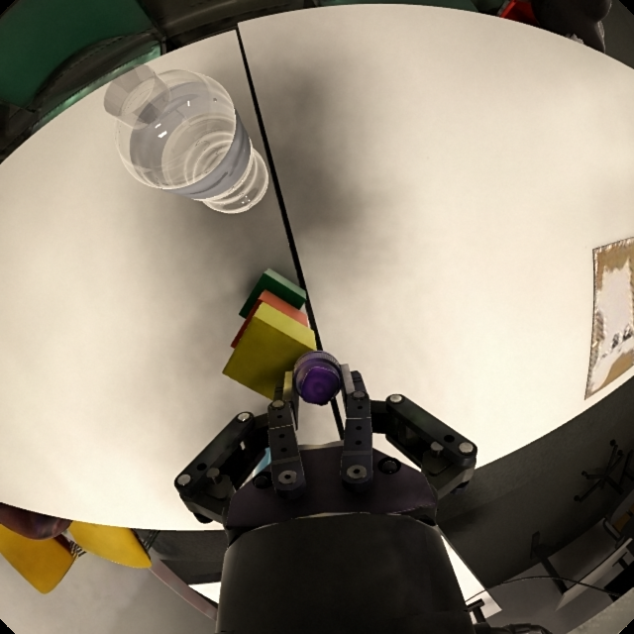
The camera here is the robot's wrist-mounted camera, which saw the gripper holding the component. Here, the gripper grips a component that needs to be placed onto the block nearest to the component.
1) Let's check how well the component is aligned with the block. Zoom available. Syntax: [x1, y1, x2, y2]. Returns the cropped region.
[170, 230, 460, 520]
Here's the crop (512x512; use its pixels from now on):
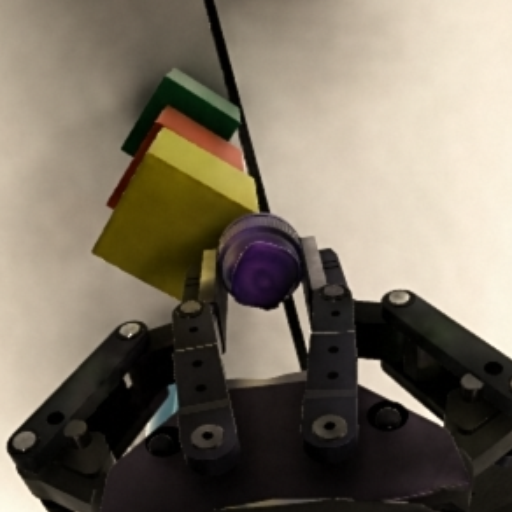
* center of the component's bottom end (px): (260, 251)
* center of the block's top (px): (172, 235)
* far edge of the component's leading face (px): (256, 289)
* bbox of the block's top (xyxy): [89, 150, 261, 311]
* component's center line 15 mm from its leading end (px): (261, 266)
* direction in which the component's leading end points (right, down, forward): [-0.02, -0.16, 0.99]
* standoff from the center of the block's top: 6 mm
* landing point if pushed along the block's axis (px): (259, 245)
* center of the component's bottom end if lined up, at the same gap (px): (171, 241)
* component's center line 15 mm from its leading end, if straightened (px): (262, 269)
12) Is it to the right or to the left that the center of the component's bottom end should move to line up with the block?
left
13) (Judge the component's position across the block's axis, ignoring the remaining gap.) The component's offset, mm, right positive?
34 mm
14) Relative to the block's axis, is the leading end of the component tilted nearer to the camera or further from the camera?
further
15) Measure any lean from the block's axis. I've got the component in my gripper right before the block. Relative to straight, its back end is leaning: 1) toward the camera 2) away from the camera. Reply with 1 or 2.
1
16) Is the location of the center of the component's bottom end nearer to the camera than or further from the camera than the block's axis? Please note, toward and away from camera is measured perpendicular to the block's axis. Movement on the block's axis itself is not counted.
further
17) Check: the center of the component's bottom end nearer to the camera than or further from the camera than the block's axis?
further
